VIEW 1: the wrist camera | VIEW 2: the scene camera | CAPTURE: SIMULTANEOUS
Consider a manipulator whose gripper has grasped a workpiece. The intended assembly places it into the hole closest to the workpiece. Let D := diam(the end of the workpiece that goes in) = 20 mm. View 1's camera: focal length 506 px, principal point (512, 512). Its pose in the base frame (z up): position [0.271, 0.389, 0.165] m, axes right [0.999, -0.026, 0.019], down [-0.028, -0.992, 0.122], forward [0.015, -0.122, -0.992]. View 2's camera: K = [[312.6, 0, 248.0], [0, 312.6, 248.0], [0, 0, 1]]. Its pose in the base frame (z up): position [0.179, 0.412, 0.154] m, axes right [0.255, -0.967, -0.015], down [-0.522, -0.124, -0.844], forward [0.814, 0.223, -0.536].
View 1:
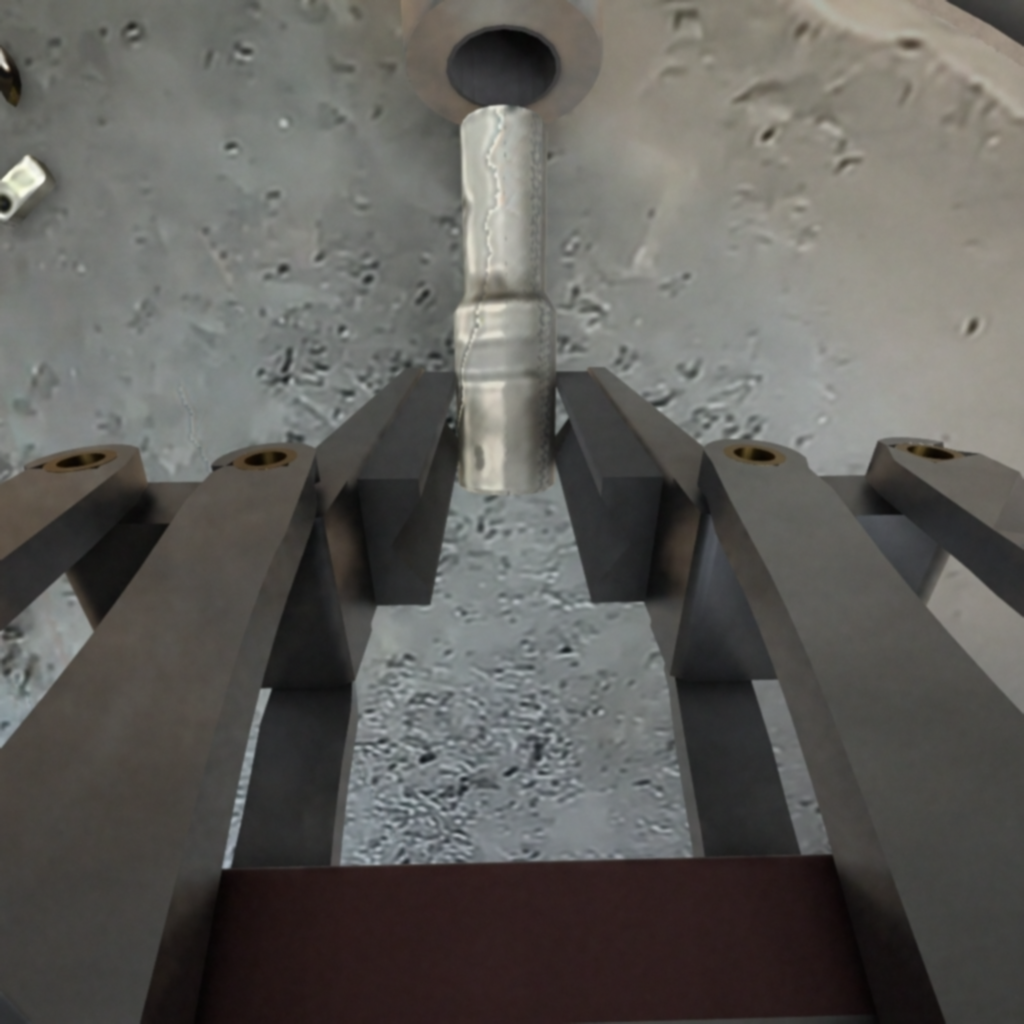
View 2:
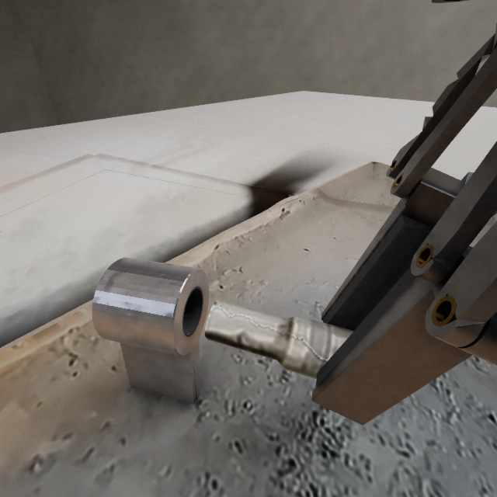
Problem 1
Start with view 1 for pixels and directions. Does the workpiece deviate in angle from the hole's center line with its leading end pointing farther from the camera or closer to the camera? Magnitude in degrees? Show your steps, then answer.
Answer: If it were straight, the workpiece would be seen about 60° from end-on
It's seen about 67° from end-on
Its rear end leans 67 - 60 = 7° farther from the camera, so its leading end points closer to the camera
Final answer: closer, 7°
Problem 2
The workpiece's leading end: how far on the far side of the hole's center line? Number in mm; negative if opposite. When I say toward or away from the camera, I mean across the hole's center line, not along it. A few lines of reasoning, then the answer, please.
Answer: View 1: leading end at (503, 127), hole at (503, 72)
View 2: leading end at (212, 318), hole at (193, 311)
Let g be the gap along the axis, d the offset away from view 1's camera, and s the offset to the right in view 1
s ≈ -0.3 mm
In view 1 it looks 8.6 mm out along the axis: 0.83 g + 0.56 d = 8.6
In view 2 it looks 1.8 mm across the axis (down is positive): 0.67 d - 0.74 s = 1.8
Solving: g = 8.8 mm, d = 2.4 mm
Final answer: +2.4
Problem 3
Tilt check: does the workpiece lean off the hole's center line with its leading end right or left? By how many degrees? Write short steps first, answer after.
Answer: Leading end at (503, 127)
50 mm back along its center line: (506, 378)
If it were straight, that would be at (510, 376)
The difference has a component of 3.9 px left
At about 4.47 px/mm, that's 3.9 / 4.47 = 0.9 mm
Its rear end leans asin(0.9 / 50) = 1° that way, so its leading end points right
Final answer: right, 1°
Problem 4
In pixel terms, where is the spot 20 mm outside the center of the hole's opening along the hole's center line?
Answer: (506, 179)
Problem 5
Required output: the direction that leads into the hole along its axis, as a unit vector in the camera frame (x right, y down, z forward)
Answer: [-0.03, -0.99, -0.12]
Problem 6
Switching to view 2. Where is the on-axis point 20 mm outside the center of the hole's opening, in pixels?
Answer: (236, 319)
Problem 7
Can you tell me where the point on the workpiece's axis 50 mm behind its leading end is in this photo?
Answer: (323, 351)
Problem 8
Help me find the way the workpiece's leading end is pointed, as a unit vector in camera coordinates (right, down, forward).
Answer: [-0.96, -0.23, 0.17]
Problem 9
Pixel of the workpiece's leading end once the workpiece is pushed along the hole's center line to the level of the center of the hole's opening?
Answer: (193, 315)
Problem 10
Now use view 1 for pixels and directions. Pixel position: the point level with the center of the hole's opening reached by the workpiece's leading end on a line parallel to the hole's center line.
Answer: (502, 80)
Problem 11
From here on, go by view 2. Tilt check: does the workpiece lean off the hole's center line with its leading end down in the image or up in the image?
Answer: up
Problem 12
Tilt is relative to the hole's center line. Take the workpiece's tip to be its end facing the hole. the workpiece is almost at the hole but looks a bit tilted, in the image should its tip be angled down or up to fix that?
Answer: its tip should be angled down.
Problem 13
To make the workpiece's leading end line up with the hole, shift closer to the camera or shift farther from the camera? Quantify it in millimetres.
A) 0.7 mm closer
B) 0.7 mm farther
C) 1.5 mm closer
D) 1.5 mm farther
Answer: C
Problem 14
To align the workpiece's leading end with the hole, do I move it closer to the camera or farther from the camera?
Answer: closer
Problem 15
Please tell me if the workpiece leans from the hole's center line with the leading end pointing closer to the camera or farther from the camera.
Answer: closer
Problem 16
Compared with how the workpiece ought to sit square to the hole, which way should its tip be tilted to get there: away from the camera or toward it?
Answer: Away from the camera
